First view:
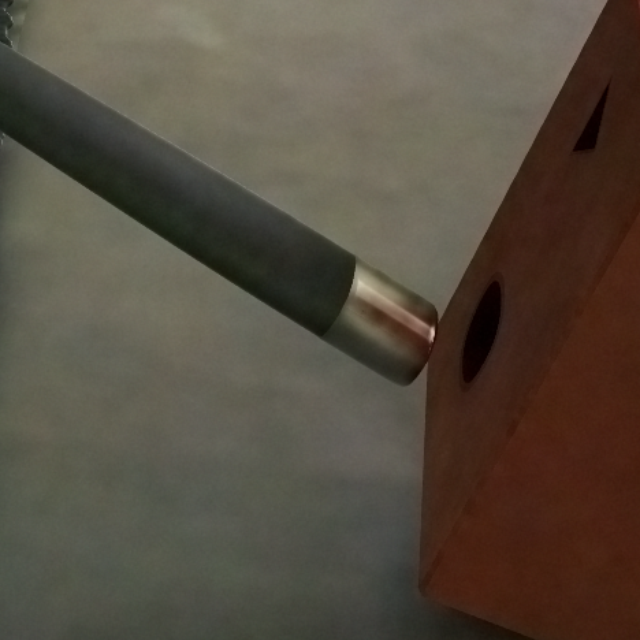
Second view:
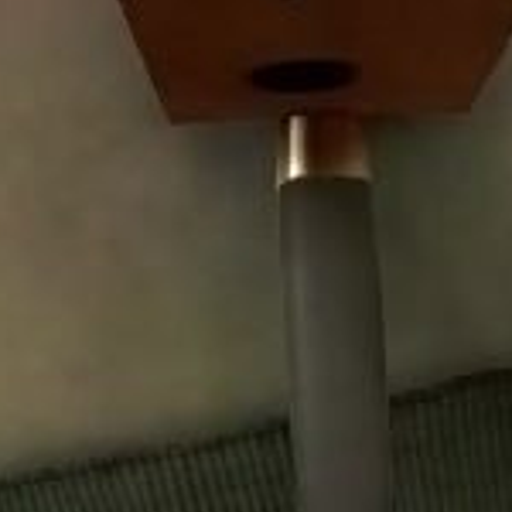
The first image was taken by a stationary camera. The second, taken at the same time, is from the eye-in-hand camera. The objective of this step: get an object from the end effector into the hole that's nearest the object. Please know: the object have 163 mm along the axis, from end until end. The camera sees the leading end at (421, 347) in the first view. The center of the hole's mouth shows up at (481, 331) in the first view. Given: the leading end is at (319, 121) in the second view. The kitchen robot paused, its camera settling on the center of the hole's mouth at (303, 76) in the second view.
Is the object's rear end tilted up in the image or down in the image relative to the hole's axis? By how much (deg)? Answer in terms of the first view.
Up, 8 degrees
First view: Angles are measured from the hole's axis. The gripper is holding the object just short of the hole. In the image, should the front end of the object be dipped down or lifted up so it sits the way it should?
up
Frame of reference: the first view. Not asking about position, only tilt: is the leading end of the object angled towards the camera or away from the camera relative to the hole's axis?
Away
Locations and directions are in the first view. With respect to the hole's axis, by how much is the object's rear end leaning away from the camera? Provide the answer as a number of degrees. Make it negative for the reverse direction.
-4
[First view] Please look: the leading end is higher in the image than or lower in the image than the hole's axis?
Lower
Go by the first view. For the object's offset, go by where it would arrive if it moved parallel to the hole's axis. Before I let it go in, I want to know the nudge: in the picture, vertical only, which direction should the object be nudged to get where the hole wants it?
Up
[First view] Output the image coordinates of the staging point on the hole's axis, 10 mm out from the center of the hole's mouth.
(407, 302)
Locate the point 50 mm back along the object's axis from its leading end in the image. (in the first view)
(67, 148)
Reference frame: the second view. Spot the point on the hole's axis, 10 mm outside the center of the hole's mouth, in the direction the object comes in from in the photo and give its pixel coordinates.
(307, 133)
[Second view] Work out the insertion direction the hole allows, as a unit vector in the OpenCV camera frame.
[-0.06, -1.00, 0.05]
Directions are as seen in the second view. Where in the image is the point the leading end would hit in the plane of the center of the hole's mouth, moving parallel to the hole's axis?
(317, 86)
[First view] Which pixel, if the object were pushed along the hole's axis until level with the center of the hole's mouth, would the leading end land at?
(468, 366)
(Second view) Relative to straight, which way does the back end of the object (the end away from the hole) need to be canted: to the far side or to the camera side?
Far side
